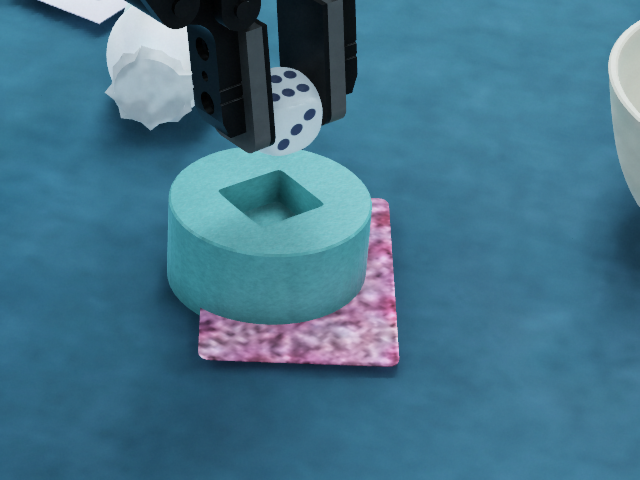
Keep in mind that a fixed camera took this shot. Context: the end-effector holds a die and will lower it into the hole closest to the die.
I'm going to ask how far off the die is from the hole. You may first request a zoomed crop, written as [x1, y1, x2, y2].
[160, 60, 370, 270]
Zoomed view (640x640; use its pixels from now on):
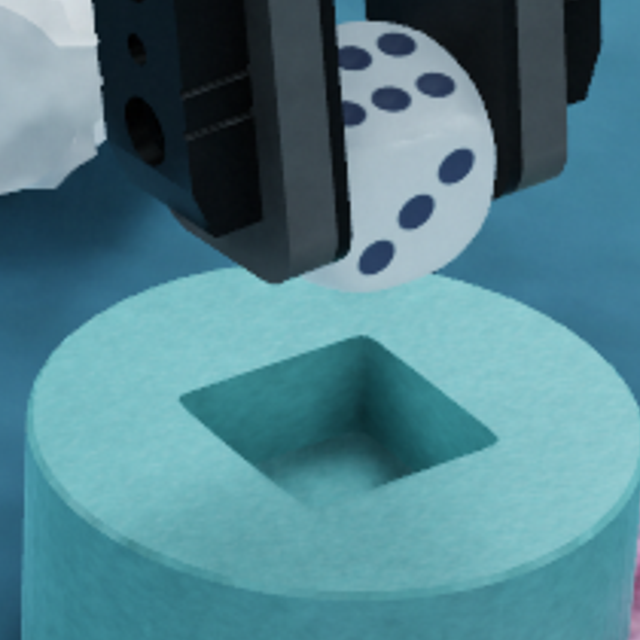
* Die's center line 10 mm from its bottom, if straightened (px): [364, 137]
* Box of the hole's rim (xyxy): [169, 331, 506, 511]
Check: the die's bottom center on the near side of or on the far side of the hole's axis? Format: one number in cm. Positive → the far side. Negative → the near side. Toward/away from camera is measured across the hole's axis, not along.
0.00
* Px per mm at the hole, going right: 10.8
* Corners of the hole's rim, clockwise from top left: [169, 397], [366, 331], [506, 441], [307, 511]
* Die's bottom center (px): [358, 233]
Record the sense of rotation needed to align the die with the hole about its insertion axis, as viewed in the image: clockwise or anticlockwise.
anticlockwise
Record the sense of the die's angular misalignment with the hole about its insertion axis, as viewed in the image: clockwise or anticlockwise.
clockwise
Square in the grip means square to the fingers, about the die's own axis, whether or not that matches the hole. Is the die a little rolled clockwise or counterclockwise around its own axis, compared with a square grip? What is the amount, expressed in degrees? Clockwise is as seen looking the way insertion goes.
2° clockwise
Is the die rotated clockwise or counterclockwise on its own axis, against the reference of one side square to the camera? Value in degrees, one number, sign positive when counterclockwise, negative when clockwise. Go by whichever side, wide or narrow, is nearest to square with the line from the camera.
35
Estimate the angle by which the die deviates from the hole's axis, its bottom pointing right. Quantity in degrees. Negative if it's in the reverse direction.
-1
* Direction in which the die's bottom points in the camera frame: [-0.07, 0.73, 0.68]
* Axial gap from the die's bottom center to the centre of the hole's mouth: 2.02 cm
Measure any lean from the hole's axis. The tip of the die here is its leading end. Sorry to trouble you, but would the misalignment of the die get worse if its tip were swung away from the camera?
Yes
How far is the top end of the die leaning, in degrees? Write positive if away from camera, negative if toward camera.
-9°
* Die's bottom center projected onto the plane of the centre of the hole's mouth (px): [347, 420]
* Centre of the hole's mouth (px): [337, 419]
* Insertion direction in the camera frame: [-0.06, 0.83, 0.56]
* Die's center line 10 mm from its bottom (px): [364, 147]
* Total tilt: 9°
